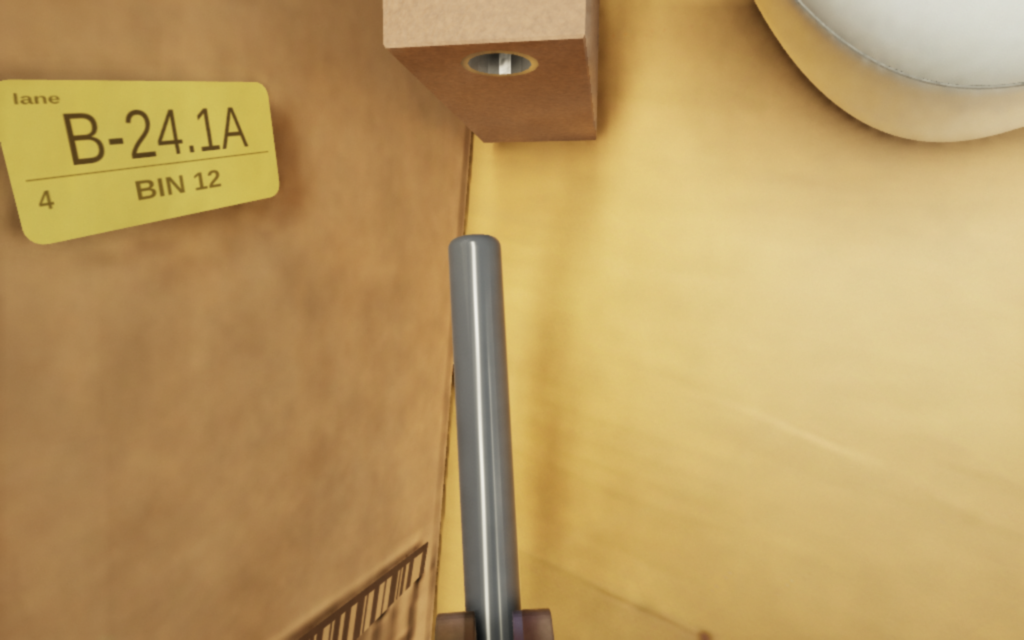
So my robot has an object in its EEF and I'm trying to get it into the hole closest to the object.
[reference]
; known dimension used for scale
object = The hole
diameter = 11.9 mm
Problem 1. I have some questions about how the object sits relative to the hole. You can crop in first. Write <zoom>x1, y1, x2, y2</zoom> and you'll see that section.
<zoom>140, 0, 710, 570</zoom>
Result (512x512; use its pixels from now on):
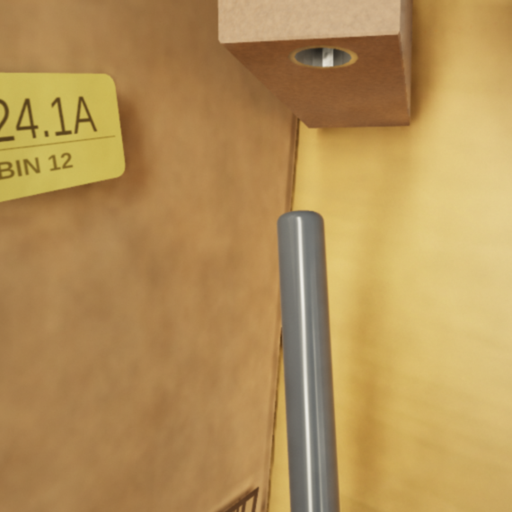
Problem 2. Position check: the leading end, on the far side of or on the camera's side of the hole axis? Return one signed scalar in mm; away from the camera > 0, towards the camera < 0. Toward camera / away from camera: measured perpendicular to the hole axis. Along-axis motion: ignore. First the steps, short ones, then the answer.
Leading end at (300, 214), hole at (323, 57)
Gap along the axis ≈ 32.6 mm
Pushed straight in, it lands at (300, 67)
Its miss has a component of 10.1 px away from the camera
Scale that way ≈ 1.49 px/mm
Offset = 10.1 / 1.49 = 6.8 mm
So: 6.8
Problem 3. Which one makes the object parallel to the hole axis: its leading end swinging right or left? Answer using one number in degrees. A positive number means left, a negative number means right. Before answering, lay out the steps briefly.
Leading end at (300, 214)
50 mm back along its center line: (311, 436)
If it were straight, that would be at (299, 425)
The difference has a component of 13.0 px right
At about 4.37 px/mm, that's 13.0 / 4.37 = 3.0 mm
Its tail end leans asin(3.0 / 50) = 3° that way, so its leading end points left
So: -3
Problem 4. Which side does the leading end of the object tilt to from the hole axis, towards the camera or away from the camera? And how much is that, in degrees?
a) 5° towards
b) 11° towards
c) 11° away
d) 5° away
c
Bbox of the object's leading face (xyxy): [276, 208, 323, 219]
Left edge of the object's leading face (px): (276, 215)
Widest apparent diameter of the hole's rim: 56 px
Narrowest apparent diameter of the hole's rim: 19 px
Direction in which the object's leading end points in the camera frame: [-0.06, -0.99, 0.10]
